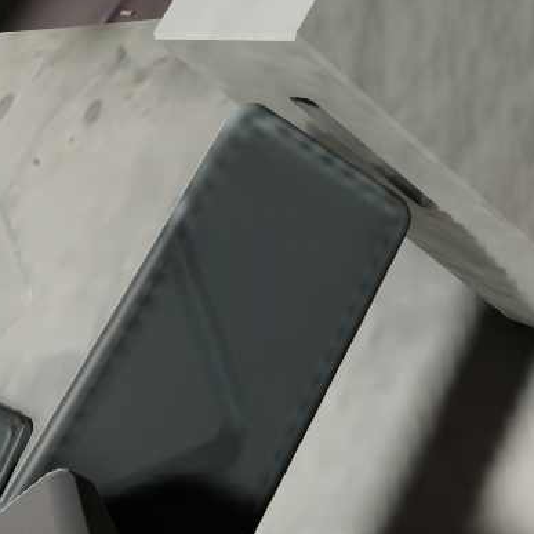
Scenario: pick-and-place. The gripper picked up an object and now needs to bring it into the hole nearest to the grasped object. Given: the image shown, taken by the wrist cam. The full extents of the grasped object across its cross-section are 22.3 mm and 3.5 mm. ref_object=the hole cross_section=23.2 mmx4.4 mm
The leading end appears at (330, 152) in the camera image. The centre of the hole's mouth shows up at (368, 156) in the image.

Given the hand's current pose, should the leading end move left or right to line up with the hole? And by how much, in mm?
4 mm right
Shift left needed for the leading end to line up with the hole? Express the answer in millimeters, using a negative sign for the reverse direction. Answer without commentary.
-4
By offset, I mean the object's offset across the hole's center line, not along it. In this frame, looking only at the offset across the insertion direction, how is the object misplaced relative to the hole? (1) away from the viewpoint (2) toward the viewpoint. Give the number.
2
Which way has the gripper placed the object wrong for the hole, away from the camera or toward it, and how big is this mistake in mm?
Toward the camera, 4 mm.
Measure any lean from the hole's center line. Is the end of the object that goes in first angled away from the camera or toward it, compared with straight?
away
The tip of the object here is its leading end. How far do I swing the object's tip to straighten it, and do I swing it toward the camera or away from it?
5°, toward the camera
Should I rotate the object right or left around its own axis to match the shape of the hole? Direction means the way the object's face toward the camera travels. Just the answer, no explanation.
Right
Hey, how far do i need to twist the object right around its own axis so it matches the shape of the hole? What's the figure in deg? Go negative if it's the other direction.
21
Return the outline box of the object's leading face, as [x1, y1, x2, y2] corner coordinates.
[244, 93, 416, 208]
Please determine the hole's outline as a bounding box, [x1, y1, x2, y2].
[289, 97, 441, 210]
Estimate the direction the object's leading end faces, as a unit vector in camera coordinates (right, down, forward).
[0.47, -0.84, 0.27]
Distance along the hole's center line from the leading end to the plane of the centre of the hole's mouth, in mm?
3 mm
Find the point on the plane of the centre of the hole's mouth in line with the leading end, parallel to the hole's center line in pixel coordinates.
(343, 129)
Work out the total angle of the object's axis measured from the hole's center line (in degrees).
5
